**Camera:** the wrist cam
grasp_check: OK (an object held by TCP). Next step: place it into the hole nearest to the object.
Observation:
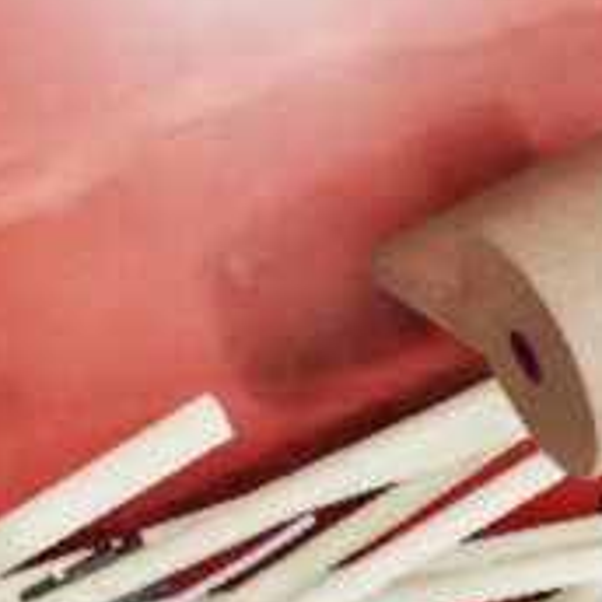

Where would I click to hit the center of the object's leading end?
(219,414)
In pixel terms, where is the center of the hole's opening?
(525,357)
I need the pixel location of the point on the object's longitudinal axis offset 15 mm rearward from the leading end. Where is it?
(101,486)
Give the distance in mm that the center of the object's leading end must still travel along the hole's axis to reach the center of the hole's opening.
35.1 mm
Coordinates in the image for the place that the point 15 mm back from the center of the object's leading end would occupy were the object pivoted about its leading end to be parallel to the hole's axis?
(97,478)
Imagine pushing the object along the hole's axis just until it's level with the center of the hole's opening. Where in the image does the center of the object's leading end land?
(493,271)
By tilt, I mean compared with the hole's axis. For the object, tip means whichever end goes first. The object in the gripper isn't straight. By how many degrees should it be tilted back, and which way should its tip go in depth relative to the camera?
6°, tip toward the camera
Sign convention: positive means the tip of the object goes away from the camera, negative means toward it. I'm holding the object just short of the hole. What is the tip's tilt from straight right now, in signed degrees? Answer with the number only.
6
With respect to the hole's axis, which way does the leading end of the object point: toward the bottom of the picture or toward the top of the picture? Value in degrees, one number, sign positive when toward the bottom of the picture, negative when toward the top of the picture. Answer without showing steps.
-4
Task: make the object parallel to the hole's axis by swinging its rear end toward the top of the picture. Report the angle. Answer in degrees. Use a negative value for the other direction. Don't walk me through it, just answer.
4
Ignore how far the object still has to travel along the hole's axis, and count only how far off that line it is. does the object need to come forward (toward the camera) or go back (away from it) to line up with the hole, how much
back, 3.9 mm
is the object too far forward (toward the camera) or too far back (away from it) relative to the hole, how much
too far forward, 3.9 mm
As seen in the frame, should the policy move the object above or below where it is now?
Below
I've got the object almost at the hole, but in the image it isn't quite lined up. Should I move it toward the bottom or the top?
bottom
